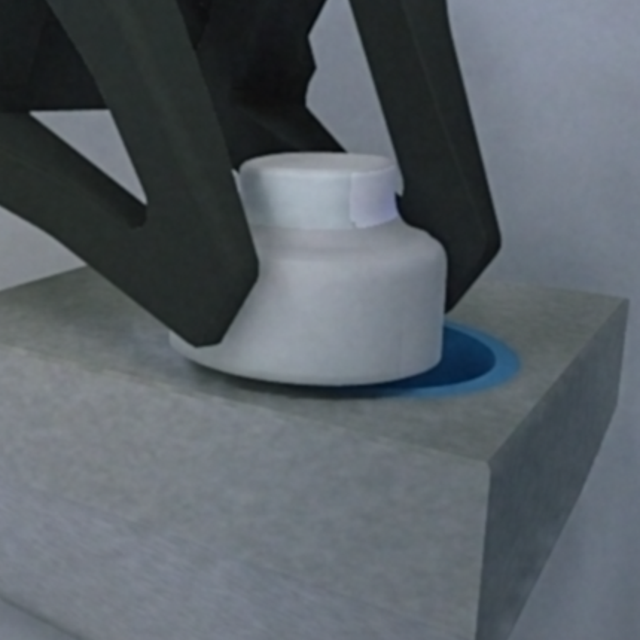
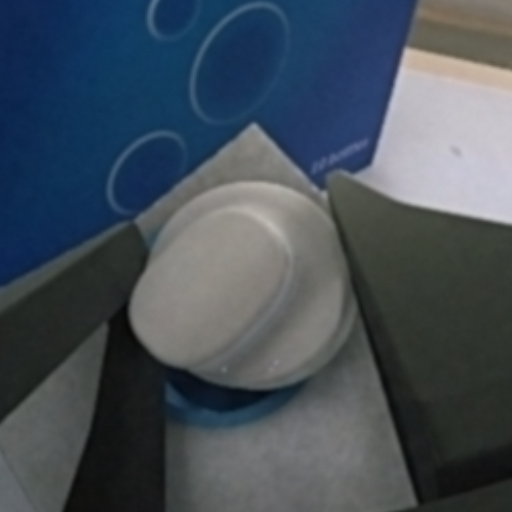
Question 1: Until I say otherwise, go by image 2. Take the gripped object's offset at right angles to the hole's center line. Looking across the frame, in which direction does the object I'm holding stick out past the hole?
To the right.
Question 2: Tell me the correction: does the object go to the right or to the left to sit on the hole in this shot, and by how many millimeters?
To the left, 9 millimeters
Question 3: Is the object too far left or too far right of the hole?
right
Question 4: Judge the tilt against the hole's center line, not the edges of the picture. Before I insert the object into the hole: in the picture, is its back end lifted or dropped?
Dropped
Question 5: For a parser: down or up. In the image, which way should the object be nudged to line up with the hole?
down
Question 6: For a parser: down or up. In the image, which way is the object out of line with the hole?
up
